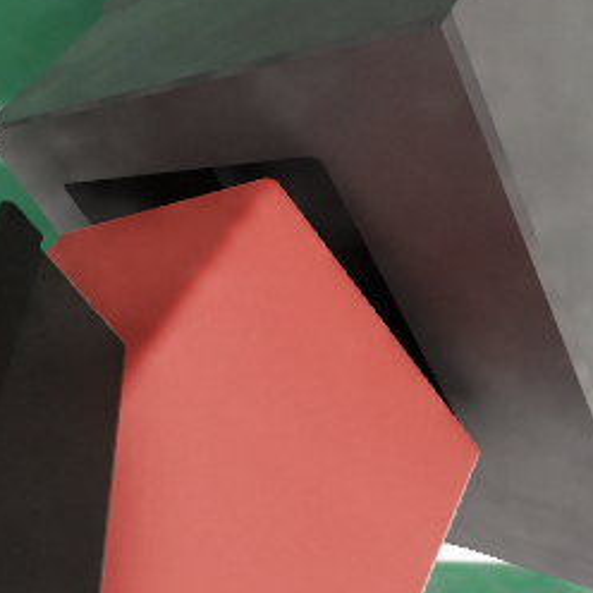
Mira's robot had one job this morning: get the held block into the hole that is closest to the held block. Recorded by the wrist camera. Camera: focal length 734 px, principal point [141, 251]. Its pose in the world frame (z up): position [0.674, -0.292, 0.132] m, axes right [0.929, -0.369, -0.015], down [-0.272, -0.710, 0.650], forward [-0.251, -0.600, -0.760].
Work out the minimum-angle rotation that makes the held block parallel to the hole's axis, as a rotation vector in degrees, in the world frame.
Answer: [0, 0, 0]
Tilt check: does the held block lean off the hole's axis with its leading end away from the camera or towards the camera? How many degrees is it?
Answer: 0°
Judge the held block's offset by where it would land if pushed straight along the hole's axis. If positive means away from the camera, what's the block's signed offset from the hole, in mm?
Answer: -1.7 mm
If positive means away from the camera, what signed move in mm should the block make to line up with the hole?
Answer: +1.7 mm
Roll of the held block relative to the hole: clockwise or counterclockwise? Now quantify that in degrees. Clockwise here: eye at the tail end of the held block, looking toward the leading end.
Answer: Counterclockwise, 9°
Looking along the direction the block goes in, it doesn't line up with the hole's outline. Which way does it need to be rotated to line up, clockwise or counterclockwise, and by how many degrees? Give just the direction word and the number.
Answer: clockwise 9
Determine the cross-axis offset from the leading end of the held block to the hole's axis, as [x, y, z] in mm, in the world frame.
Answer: [-2.0, -0.3, -1.4]
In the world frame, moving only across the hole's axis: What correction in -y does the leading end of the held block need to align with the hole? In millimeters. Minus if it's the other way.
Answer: 0.3
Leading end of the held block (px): [250, 328]
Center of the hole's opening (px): [249, 301]
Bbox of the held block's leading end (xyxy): [63, 171, 485, 451]
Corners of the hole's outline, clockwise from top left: [61, 184], [318, 155], [465, 436], [209, 384]
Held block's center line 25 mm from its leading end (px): [117, 534]
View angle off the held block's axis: 62°
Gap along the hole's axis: 3.6 mm
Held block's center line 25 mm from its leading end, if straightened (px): [115, 532]
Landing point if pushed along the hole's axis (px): [267, 304]
